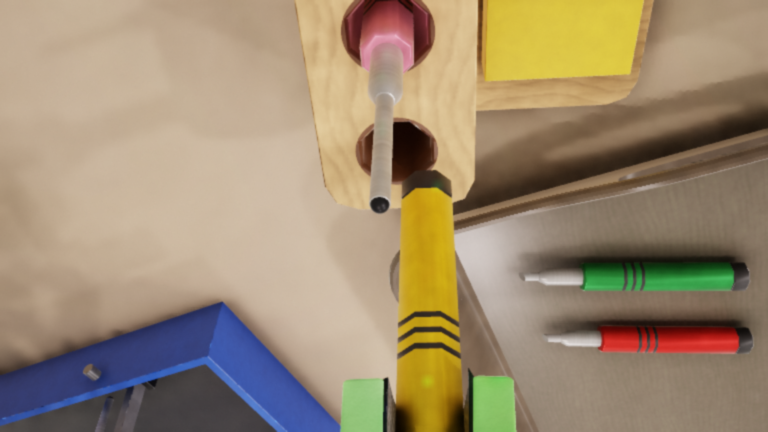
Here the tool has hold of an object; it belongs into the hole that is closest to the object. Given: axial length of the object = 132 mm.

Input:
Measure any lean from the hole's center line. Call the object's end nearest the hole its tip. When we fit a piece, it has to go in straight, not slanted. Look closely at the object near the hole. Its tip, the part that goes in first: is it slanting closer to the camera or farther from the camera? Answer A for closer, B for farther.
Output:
A
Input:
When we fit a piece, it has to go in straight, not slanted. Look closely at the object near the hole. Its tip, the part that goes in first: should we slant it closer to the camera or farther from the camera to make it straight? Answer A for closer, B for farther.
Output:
B
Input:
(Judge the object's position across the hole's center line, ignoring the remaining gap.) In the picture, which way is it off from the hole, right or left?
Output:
right
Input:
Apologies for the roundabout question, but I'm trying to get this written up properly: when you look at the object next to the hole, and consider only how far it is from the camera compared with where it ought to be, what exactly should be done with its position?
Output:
Move it farther from the camera
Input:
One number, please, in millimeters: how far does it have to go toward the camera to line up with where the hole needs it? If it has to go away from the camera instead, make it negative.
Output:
-4.0 mm
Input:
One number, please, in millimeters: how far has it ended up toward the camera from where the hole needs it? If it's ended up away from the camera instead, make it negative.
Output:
+4.0 mm
